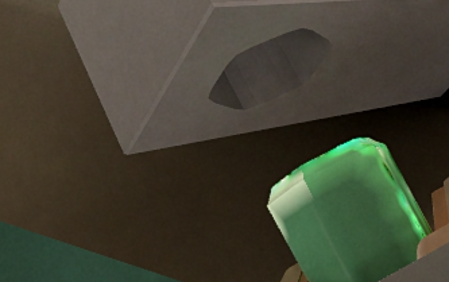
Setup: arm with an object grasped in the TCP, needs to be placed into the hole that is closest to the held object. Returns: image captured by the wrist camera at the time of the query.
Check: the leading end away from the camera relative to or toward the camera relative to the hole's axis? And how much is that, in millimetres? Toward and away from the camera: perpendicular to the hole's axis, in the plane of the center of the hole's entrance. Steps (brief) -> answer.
Leading end at (319, 158), hole at (271, 71)
Gap along the axis ≈ 18.4 mm
Pushed straight in, it lands at (276, 79)
Its miss has a component of 9.6 px away from the camera
Scale that way ≈ 2.29 px/mm
Offset = 9.6 / 2.29 = 4.2 mm
Answer: 4.2 mm away
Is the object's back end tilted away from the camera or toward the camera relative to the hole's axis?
away
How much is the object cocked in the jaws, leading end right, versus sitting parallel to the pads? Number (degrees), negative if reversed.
0
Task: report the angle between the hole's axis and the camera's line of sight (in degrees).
64
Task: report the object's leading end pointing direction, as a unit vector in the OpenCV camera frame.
[-0.48, -0.86, 0.15]
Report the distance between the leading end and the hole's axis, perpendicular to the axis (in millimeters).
4.2
